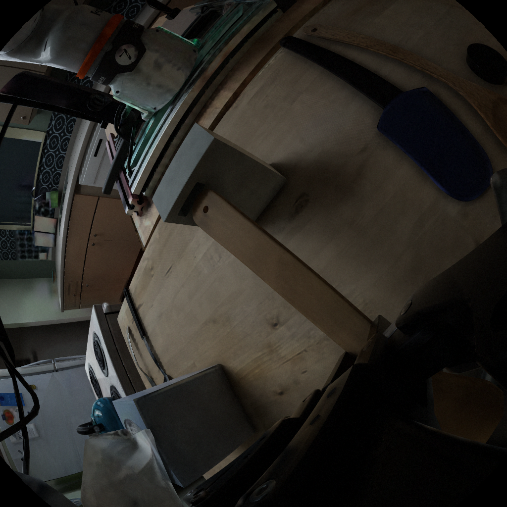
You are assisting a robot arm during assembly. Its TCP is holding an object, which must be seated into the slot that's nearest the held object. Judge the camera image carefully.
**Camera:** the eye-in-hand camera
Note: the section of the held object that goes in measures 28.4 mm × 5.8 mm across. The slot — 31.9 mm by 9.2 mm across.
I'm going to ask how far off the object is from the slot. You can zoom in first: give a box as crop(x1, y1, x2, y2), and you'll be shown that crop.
crop(150, 170, 300, 320)
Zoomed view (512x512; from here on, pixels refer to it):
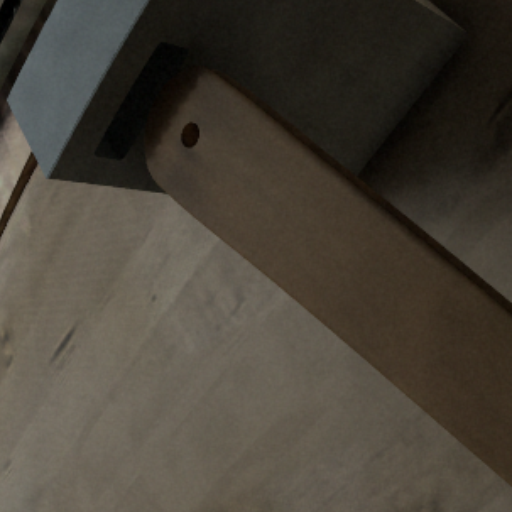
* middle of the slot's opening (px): (140, 103)
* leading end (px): (161, 105)
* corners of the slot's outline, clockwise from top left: (159, 40), (191, 50), (123, 160), (91, 155)
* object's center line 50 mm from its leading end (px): (302, 222)
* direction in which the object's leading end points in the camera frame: [-0.68, -0.58, 0.45]
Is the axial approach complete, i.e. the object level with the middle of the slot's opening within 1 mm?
yes
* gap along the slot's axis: 1 mm
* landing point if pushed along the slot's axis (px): (160, 103)
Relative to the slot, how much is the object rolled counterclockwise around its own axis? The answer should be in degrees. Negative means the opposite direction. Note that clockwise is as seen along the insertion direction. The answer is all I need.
1
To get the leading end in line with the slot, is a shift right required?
no
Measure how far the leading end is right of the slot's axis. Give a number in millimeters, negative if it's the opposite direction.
4
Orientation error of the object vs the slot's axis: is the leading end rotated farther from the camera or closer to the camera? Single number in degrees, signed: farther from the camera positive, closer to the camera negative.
3
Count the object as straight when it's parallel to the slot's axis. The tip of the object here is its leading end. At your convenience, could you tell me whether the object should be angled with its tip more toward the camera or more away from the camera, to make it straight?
Toward
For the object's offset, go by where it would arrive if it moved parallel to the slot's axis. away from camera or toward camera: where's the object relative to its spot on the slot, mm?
away from camera, 4 mm
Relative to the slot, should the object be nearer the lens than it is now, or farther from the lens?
Nearer
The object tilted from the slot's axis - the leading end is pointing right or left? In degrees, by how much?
left, 10°
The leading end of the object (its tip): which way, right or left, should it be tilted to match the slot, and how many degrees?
Right, 10°
